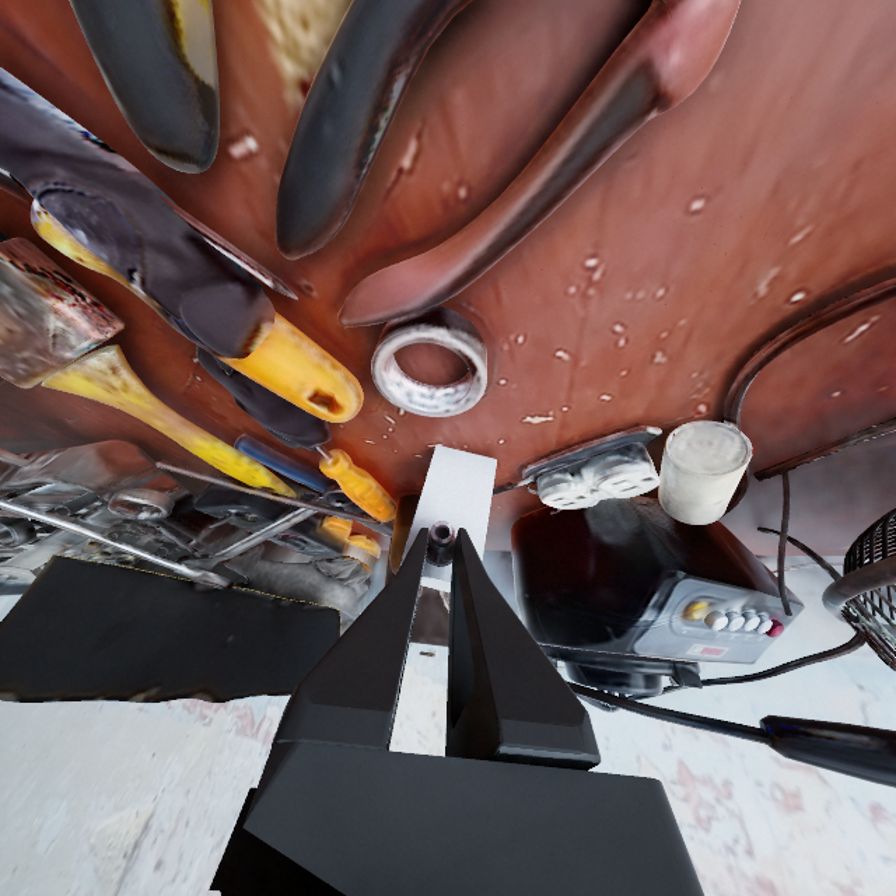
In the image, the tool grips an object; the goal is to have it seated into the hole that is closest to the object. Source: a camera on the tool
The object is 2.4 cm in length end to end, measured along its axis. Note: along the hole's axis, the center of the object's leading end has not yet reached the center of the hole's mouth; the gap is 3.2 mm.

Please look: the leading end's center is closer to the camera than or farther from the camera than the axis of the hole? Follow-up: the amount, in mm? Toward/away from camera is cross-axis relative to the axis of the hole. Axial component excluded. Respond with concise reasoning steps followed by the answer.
Leading end at (439, 549), hole at (439, 547)
Gap along the axis ≈ 3.2 mm
Pushed straight in, it lands at (438, 551)
Its miss has a component of 3.6 px closer to the camera
Scale that way ≈ 2.06 px/mm
Offset = 3.6 / 2.06 = 1.7 mm
=> 1.7 mm closer
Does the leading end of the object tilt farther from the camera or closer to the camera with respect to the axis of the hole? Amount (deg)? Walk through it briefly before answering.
If it were straight, the object would be seen about 15° from end-on
It's seen about 17° from end-on
Its tail end leans 17 - 15 = 2° farther from the camera, so its leading end points closer to the camera
=> 2° closer
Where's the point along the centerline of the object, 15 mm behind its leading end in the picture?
(442, 539)
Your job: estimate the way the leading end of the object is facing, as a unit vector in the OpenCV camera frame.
[-0.10, 0.58, 0.81]
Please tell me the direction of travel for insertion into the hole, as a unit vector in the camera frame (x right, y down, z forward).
[-0.10, 0.55, 0.83]
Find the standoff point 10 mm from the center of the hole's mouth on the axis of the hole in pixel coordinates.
(441, 541)
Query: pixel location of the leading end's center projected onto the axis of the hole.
(440, 546)
